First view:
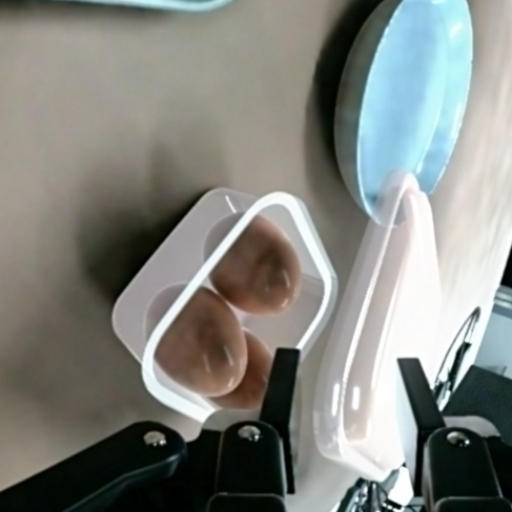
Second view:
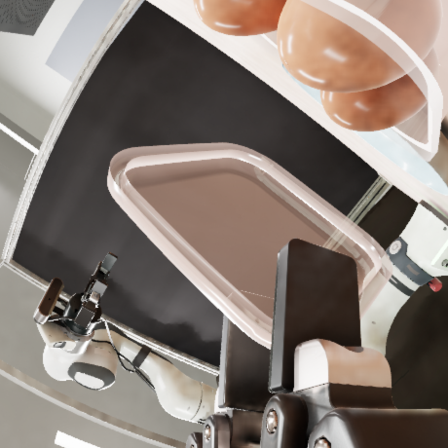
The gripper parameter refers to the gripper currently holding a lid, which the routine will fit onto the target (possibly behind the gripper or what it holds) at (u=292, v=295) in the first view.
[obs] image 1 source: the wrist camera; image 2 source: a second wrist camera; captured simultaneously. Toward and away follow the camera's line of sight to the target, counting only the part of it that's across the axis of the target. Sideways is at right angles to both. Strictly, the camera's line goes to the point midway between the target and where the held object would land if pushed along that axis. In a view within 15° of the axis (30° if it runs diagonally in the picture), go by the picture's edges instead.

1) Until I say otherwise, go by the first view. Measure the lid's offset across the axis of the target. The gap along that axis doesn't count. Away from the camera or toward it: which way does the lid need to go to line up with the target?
away
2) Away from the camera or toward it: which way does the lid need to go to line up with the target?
away
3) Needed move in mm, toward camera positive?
-2 mm
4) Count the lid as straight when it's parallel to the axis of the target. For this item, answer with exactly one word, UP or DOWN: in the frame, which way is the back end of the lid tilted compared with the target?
UP
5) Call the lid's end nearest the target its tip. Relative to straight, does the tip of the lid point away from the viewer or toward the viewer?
toward
